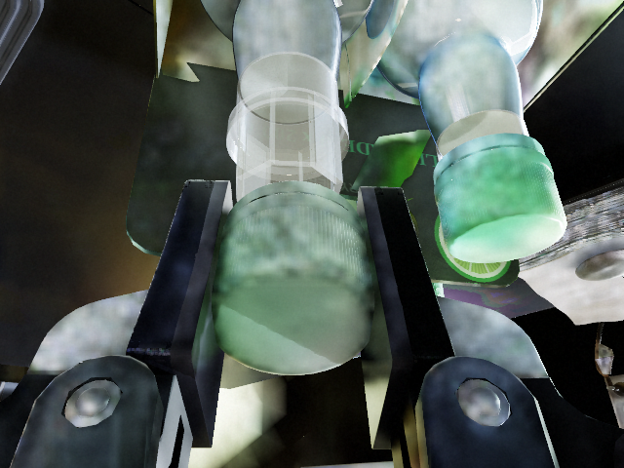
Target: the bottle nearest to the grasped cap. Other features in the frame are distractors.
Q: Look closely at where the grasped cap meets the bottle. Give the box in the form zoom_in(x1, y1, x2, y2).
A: zoom_in(100, 120, 390, 410)
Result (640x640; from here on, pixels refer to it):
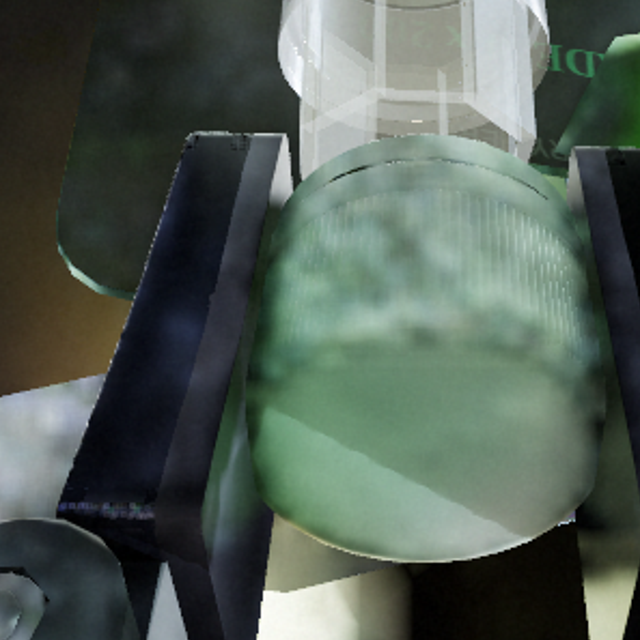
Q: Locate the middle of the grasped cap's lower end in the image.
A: x=427, y=264
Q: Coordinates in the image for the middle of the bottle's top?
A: x=415, y=159
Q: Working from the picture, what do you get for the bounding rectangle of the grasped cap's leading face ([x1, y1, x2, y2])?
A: [270, 133, 581, 372]
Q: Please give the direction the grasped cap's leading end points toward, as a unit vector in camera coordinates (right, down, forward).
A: [-0.03, -0.62, 0.78]
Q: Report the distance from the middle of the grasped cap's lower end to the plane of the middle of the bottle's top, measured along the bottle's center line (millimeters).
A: 10 mm
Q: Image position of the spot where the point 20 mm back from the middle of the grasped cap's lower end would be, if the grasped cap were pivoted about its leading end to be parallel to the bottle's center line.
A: x=430, y=512
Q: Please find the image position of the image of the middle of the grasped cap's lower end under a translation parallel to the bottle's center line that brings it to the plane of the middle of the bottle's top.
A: x=425, y=161
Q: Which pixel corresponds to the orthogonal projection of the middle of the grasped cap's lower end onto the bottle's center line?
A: x=416, y=262
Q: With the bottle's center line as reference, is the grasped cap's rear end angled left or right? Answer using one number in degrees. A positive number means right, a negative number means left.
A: -1
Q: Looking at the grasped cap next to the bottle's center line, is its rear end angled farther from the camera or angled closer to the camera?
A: closer
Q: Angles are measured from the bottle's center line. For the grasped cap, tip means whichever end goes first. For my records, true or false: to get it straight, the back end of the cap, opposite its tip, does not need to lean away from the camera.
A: False
